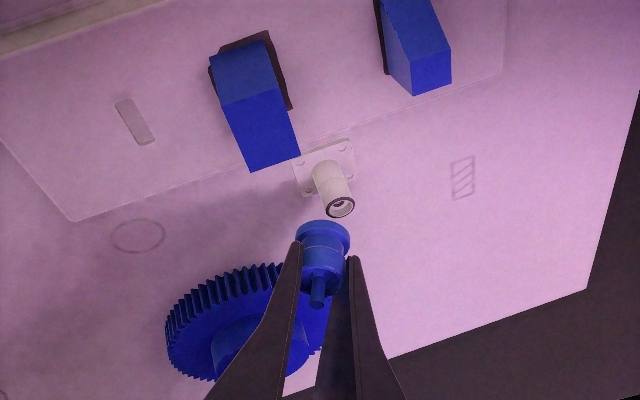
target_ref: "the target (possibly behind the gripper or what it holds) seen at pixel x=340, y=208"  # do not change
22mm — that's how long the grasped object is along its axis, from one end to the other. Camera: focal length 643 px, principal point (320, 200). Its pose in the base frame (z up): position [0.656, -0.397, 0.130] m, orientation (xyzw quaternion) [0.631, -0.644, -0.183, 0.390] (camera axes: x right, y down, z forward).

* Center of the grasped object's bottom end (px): (322, 236)
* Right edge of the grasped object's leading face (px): (349, 233)
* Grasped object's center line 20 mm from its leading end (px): (317, 298)
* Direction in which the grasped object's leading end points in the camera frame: [0.07, -0.72, 0.69]
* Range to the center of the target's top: 17.5 cm
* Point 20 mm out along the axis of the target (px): (364, 267)
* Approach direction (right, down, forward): [-0.27, -0.73, 0.63]
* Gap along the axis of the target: 5.4 mm
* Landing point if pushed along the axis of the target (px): (317, 221)
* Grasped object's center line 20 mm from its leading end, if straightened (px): (345, 297)
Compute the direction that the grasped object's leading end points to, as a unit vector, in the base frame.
[-0.02, -0.34, -0.94]
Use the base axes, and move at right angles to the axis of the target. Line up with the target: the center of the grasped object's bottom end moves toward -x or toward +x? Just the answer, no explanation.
+x
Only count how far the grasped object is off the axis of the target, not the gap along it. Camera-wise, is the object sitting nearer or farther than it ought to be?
farther
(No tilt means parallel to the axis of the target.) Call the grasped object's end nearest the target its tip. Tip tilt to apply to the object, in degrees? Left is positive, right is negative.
+19°
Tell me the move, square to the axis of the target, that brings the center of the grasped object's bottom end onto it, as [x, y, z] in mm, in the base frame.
[3.8, -6.3, 0.0]
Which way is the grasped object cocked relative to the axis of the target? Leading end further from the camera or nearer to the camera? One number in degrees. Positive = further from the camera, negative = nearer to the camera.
8
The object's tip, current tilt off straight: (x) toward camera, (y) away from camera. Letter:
y
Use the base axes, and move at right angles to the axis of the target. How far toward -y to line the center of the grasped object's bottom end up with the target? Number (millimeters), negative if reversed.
6.3
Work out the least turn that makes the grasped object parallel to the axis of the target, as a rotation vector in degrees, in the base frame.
[20, -1, 0]
